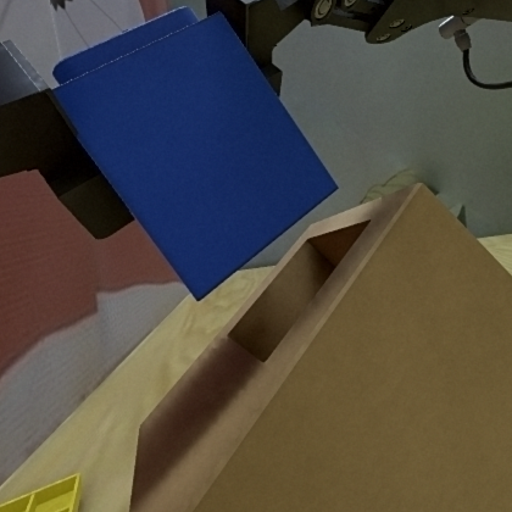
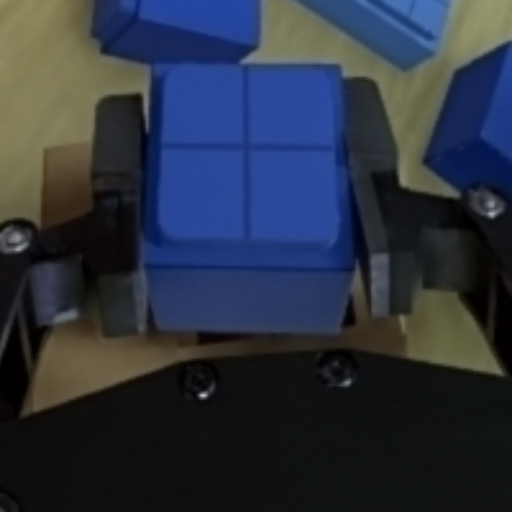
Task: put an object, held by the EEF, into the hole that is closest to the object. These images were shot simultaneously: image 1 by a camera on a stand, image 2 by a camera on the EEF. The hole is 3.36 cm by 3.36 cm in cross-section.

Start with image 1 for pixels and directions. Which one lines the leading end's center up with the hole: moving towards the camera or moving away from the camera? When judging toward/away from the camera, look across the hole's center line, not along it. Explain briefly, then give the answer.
Image 1: leading end at (252, 236), hole at (292, 283)
Image 2: leading end at (246, 235), hole at (256, 243)
Let g be the gap along the axis, d the offset away from image 1's camera, and s the offset to the right in image 1
s ≈ 1.0 mm
In image 1 it looks 12.6 mm out along the axis: 0.97 g + 0.26 d = 12.6
In image 2 it looks 1.8 mm out along the axis: 0.4 g + 0.81 d - 0.43 s = 1.8
Solving: g = 14.1 mm, d = -4.2 mm
=> Away
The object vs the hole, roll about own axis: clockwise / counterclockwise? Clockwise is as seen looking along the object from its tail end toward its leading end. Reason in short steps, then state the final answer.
Across its leading end, its midline runs from (189, 286) to (306, 194)
Matched to the hole, that would run from (190, 287) to (303, 194)
So it's rolled about 6° clockwise
=> Clockwise
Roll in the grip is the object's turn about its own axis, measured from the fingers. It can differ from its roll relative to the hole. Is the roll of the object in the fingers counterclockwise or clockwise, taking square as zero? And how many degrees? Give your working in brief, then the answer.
Across its leading end, its midline runs from (189, 286) to (306, 194)
Square in the fingers, that would run from (190, 287) to (303, 194)
So it's rolled about 5° clockwise
=> Clockwise, 5°
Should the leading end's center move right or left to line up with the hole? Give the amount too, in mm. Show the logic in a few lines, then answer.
Leading end at (252, 236), hole at (292, 283)
Gap along the axis ≈ 14.2 mm
Pushed straight in, it lands at (298, 283)
Its miss has a component of 4.6 px right
Scale that way ≈ 4.63 px/mm
Offset = 4.6 / 4.63 = 1.0 mm
=> Left, 1.0 mm
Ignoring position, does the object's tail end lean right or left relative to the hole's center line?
Right
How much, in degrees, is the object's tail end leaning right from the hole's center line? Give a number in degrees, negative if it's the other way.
9
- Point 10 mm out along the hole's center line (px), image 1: (261, 251)
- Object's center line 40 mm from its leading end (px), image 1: (140, 77)
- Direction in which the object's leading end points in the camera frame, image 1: [0.56, 0.82, 0.09]
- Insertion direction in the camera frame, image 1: [0.70, 0.71, 0.03]
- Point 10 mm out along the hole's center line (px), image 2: (248, 221)
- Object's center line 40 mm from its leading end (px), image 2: (246, 154)
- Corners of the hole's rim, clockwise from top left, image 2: (168, 172), (327, 149), (357, 325), (175, 348)
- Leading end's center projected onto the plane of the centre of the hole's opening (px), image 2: (257, 266)
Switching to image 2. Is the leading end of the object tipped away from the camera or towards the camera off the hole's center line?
Away
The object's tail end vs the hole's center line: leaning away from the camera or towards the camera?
Towards
